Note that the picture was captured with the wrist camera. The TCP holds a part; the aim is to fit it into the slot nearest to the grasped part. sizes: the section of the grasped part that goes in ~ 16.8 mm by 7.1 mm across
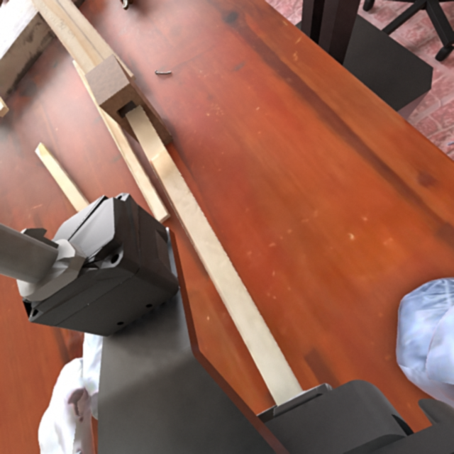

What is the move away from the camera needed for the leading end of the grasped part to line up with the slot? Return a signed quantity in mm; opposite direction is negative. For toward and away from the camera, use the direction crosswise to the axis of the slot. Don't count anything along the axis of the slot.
-4
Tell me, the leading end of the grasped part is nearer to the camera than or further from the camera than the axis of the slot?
Further
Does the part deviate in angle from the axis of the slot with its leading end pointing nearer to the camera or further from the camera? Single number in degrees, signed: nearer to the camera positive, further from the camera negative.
0.8
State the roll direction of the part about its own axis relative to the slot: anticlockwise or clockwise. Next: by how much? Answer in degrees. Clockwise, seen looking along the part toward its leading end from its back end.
6.1° clockwise
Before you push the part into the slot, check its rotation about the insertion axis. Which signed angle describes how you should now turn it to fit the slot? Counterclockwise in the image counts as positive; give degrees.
+6.1°
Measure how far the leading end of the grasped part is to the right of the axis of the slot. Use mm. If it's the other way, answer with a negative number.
5
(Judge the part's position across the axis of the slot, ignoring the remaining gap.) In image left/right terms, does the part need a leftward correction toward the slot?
Yes
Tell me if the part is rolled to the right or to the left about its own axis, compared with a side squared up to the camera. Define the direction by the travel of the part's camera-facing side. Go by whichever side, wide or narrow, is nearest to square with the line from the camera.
Left
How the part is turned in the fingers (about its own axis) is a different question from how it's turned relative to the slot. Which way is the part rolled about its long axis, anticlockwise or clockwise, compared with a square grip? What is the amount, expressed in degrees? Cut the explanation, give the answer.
7.9° clockwise
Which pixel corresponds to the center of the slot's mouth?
[126, 109]
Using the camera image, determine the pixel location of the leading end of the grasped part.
[134, 111]
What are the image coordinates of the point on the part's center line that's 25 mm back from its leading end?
[144, 130]
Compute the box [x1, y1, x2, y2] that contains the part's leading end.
[124, 104, 143, 119]
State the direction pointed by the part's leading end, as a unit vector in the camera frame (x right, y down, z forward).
[-0.49, -0.82, 0.30]
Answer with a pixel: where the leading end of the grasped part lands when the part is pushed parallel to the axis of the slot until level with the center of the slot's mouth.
[134, 111]
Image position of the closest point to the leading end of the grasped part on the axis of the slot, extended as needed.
[127, 110]
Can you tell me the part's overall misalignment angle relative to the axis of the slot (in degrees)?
0.8
